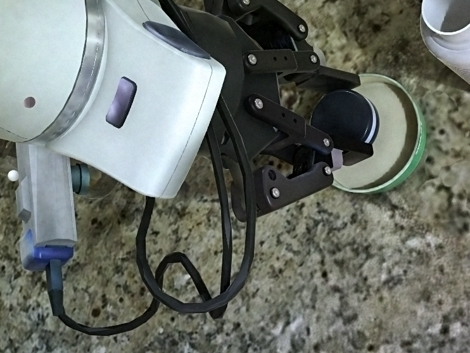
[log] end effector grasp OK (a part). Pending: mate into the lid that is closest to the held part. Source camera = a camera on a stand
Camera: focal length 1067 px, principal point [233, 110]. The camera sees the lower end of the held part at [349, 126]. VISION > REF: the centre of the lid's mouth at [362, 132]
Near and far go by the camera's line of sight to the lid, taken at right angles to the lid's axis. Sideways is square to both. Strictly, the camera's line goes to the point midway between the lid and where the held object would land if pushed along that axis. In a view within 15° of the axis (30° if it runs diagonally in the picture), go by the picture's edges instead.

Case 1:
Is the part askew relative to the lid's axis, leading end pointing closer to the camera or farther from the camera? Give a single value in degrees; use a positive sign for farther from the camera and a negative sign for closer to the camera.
-1.5

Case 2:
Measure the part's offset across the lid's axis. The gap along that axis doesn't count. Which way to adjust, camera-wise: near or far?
Near.

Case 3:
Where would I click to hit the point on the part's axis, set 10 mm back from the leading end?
[342, 122]

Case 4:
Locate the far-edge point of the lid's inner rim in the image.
[316, 108]

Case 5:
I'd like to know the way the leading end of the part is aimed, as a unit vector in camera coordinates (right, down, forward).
[0.51, 0.23, 0.83]

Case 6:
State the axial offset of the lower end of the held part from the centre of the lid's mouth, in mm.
2.2

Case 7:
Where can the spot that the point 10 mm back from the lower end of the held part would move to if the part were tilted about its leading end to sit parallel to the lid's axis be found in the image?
[342, 122]

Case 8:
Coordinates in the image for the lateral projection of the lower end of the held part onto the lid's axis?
[360, 131]
